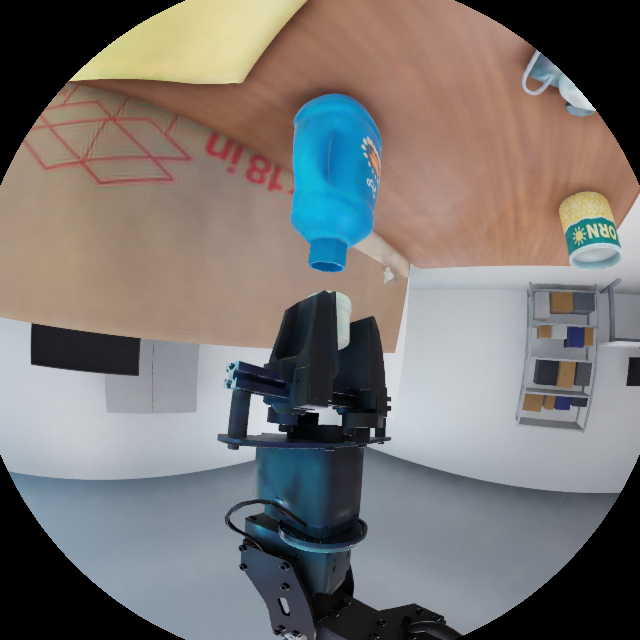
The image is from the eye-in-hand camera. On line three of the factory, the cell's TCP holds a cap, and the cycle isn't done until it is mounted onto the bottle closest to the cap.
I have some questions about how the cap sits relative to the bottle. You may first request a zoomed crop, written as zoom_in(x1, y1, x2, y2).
zoom_in(280, 250, 380, 350)
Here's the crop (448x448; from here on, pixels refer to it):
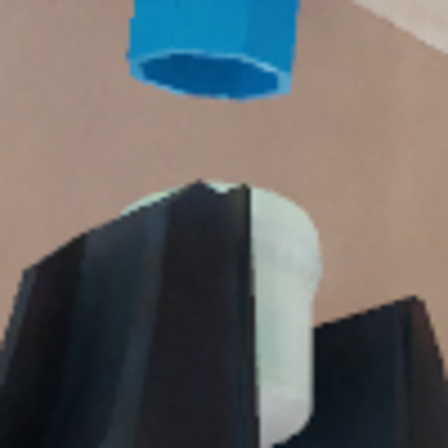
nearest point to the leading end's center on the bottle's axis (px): [192, 234]
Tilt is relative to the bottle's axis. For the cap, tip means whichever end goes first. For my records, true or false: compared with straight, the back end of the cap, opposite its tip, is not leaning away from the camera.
True
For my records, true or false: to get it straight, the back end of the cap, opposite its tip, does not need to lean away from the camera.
False
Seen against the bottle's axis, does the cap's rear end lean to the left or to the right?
right
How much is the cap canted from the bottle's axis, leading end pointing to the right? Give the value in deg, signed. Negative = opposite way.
-7
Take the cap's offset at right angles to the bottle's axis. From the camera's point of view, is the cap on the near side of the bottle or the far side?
The far side.
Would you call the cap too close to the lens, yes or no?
No
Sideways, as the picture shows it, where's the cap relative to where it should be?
Too far right
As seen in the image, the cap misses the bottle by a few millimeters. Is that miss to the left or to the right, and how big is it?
To the right, 2 mm
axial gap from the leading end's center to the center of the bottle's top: 19 mm
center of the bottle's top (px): [210, 76]
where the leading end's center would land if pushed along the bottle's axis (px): [227, 90]
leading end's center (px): [210, 242]
